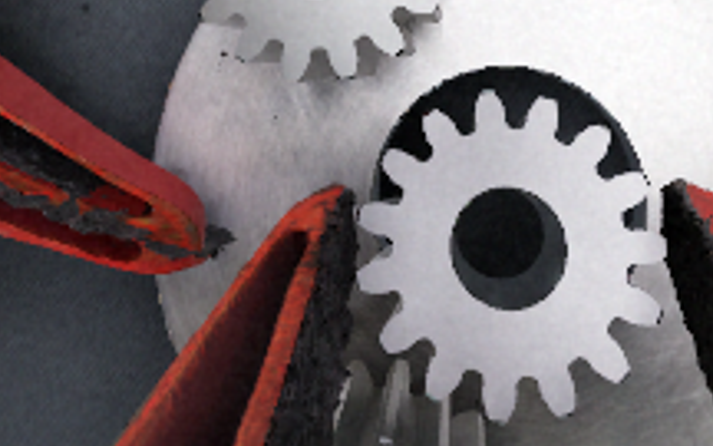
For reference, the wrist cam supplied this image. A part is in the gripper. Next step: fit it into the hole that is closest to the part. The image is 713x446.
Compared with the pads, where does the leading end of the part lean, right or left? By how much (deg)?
0 deg
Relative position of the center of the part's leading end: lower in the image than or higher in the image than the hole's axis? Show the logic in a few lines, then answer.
Leading end at (499, 231), hole at (507, 203)
Gap along the axis ≈ 8.4 mm
Pushed straight in, it lands at (496, 219)
Its miss has a component of 16.5 px down in the image
Scale that way ≈ 5.49 px/mm
Offset = 16.5 / 5.49 = 3.0 mm
So: lower
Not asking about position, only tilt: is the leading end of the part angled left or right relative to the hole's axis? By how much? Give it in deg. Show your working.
Leading end at (499, 231)
20 mm back along its center line: (506, 243)
If it were straight, that would be at (508, 270)
The difference has a component of 2.2 px left
At about 7.08 px/mm, that's 2.2 / 7.08 = 0.3 mm
Its rear end leans asin(0.3 / 20) = 1° that way, so its leading end points right
So: right, 1 deg
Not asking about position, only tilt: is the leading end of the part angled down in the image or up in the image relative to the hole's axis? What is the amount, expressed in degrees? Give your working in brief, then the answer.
Leading end at (499, 231)
20 mm back along its center line: (506, 243)
If it were straight, that would be at (508, 270)
The difference has a component of 26.0 px up in the image
At about 7.23 px/mm, that's 26.0 / 7.23 = 3.6 mm
Its rear end leans asin(3.6 / 20) = 10° that way, so its leading end points down in the image
So: down, 10 deg
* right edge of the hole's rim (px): (646, 204)
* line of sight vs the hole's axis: 13 deg
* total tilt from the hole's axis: 10 deg
